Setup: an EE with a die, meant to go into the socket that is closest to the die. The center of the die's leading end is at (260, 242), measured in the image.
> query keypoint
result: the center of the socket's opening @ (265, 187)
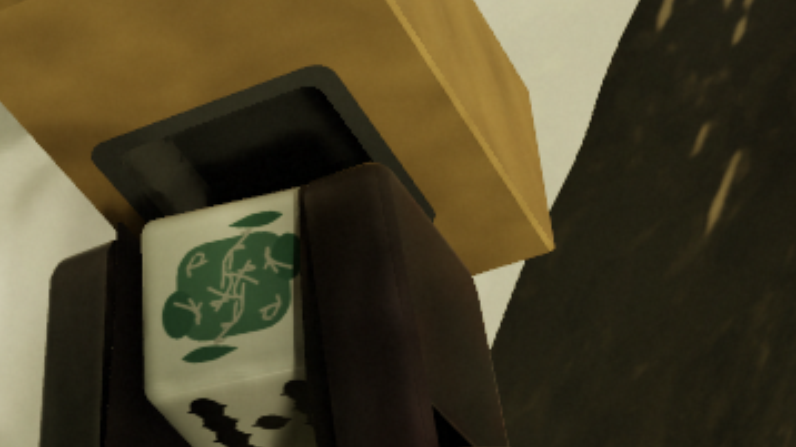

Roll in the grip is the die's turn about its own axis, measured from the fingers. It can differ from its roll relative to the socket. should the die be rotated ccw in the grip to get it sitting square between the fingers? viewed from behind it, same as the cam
yes
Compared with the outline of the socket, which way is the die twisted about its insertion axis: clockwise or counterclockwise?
It's twisted clockwise.
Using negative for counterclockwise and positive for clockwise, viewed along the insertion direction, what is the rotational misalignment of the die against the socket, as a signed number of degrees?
+9°
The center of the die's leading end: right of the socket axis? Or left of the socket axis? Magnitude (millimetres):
left, 0.5 mm
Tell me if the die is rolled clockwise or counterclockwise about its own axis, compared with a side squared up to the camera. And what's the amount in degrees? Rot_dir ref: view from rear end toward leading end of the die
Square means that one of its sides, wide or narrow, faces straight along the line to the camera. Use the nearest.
counterclockwise, 16°
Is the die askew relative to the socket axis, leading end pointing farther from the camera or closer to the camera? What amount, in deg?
closer, 9°
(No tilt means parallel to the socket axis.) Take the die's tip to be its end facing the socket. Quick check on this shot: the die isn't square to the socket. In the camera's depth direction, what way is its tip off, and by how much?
Toward the camera, 9°
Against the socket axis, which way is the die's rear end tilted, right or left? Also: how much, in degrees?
right, 3°
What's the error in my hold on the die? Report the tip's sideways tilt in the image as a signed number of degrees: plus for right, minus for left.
-3°
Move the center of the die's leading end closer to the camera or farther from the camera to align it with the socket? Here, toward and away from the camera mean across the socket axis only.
farther
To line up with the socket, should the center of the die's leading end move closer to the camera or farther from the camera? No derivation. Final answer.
farther
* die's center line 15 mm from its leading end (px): (272, 408)
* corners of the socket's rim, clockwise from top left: (112, 155), (316, 81), (413, 217), (220, 281)
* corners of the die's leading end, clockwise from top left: (136, 217), (324, 174), (378, 266), (203, 303)
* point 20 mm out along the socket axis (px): (268, 377)
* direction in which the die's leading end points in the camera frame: [-0.04, -0.79, 0.61]
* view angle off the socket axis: 49°
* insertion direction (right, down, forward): [0.02, -0.68, 0.73]
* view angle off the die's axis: 60°
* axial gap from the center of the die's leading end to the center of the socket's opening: 8.0 mm
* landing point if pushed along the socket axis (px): (259, 171)
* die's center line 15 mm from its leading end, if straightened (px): (262, 393)
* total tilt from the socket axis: 10°
